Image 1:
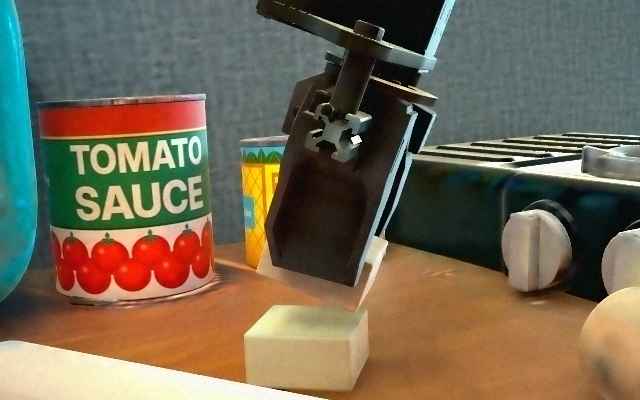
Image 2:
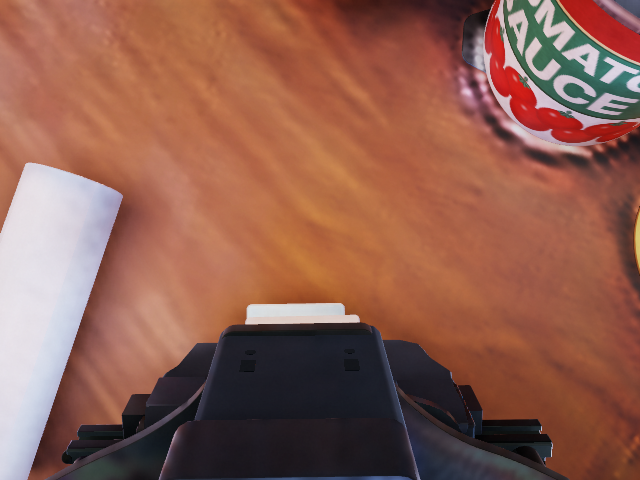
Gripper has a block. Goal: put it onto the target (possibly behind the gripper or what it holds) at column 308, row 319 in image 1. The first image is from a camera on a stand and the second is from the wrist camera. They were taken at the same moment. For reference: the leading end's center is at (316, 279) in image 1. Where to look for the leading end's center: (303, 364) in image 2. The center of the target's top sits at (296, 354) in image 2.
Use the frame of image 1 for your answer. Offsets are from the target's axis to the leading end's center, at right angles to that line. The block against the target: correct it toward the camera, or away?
toward the camera

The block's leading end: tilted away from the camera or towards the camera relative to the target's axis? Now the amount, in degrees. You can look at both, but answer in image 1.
5° away

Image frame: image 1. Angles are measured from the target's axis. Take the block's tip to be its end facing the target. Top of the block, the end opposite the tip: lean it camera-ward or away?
Away

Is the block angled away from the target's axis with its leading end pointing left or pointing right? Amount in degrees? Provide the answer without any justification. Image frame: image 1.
21° left

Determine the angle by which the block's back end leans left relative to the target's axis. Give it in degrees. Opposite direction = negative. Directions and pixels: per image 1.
-21
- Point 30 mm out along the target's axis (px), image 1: (303, 217)
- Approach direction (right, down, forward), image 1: [0.04, 0.99, 0.15]
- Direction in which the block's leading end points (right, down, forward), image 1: [-0.32, 0.92, 0.22]
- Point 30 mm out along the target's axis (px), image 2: (293, 358)
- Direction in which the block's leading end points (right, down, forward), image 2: [-0.02, -0.24, 0.97]
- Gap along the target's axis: 11 mm
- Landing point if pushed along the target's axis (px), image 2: (303, 362)
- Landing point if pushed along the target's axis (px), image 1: (318, 317)
